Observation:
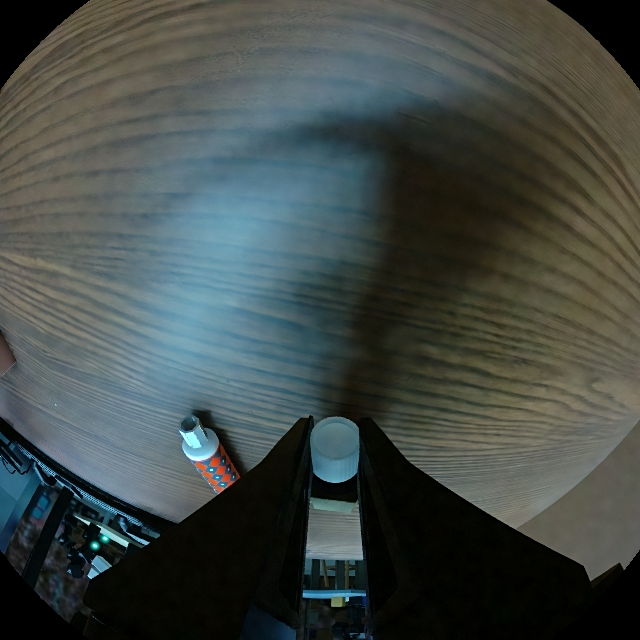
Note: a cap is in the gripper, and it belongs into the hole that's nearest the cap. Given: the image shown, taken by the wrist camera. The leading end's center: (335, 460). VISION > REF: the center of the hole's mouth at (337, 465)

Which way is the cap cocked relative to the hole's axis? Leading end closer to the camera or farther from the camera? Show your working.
If it were straight, the cap would be seen about 19° from end-on
It's seen about 24° from end-on
Its tail end leans 24 - 19 = 5° farther from the camera, so its leading end points closer to the camera
Answer: Closer
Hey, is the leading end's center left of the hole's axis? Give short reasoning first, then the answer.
Leading end at (335, 460), hole at (337, 465)
Gap along the axis ≈ 6.0 mm
Pushed straight in, it lands at (335, 465)
Its miss has a component of 2.6 px left
Scale that way ≈ 2.72 px/mm
Offset = 2.6 / 2.72 = 1.0 mm
Answer: Yes
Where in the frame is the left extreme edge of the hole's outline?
(312, 464)
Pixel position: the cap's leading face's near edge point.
(334, 483)
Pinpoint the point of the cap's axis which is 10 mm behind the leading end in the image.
(335, 447)
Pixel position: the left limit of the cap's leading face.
(309, 458)
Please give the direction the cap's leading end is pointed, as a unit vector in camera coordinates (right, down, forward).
[0.03, 0.80, 0.60]
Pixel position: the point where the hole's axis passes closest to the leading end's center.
(338, 460)
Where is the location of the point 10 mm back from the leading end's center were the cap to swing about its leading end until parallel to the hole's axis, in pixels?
(335, 450)
